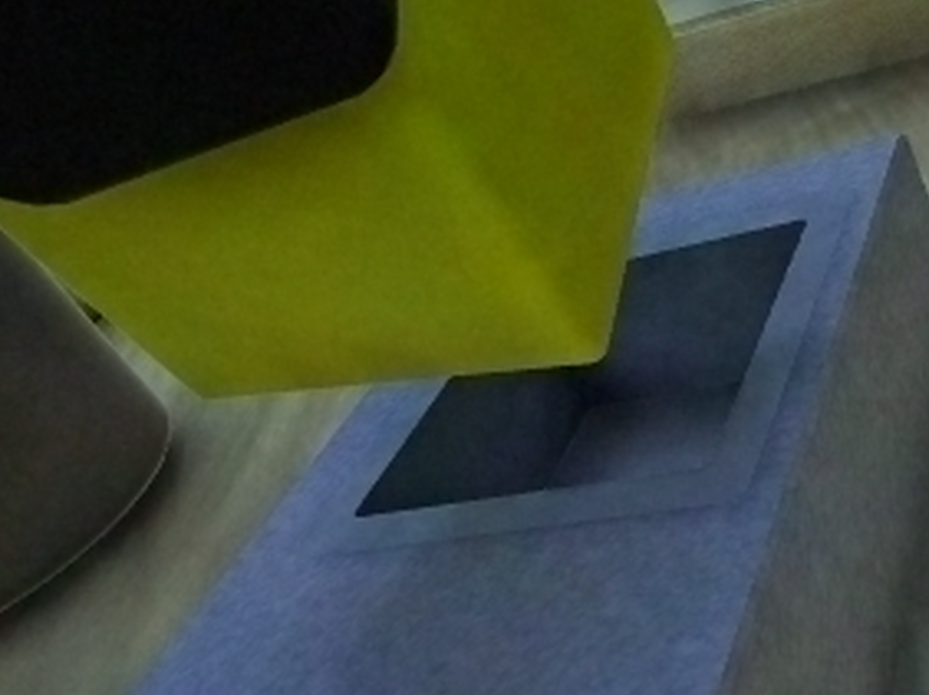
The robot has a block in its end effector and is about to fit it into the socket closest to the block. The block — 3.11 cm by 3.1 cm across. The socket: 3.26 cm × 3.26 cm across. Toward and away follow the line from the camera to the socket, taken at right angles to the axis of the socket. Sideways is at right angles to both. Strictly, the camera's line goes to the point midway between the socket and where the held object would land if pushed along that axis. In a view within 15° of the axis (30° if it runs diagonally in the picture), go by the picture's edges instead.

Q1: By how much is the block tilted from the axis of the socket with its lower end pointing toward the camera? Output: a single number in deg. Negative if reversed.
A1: -19.0
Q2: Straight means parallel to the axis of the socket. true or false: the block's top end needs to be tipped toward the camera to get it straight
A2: false
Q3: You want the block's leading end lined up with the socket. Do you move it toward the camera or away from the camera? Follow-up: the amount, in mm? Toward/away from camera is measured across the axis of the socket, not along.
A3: 3.9 mm away
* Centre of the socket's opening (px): (593, 359)
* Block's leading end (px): (449, 207)
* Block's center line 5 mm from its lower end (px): (414, 159)
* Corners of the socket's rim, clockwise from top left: (515, 285), (808, 217), (707, 467), (350, 518)
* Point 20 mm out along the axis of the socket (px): (474, 156)
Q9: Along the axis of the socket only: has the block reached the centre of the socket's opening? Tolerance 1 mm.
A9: No
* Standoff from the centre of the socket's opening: 18.7 mm
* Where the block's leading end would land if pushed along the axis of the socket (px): (567, 399)
